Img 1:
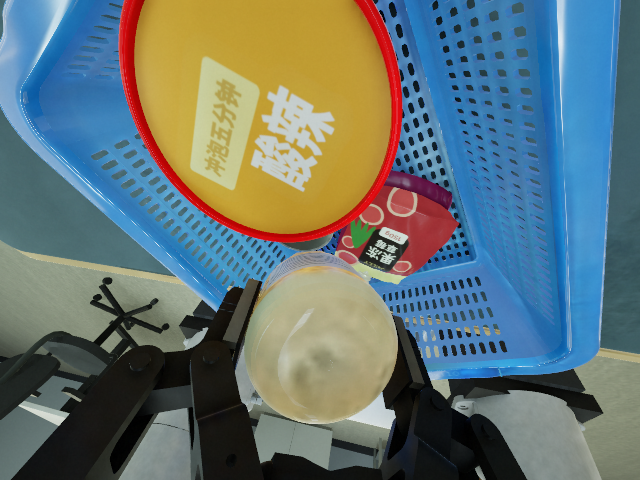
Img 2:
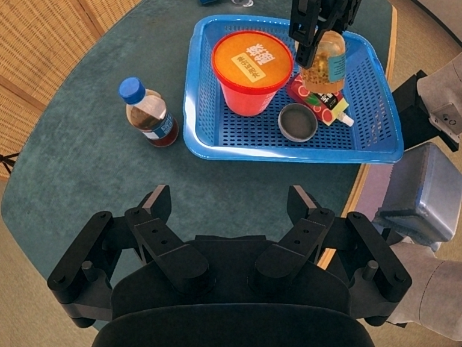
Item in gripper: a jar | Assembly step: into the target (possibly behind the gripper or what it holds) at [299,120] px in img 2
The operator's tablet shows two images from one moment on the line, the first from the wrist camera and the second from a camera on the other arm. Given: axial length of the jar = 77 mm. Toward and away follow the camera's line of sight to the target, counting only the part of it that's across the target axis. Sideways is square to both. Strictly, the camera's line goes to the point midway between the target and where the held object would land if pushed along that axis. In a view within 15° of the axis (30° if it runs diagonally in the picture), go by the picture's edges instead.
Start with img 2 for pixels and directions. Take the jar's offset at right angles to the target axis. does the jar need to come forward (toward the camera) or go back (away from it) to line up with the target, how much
forward, 31.5 mm
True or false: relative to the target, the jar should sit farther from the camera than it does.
False
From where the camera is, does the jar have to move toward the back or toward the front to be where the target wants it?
front
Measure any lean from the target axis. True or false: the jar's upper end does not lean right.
true
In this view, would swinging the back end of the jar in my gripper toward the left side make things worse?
Yes
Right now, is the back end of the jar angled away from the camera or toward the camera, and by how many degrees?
Away from the camera, 13.7 degrees
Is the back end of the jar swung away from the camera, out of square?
Yes
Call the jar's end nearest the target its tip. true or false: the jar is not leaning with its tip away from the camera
true
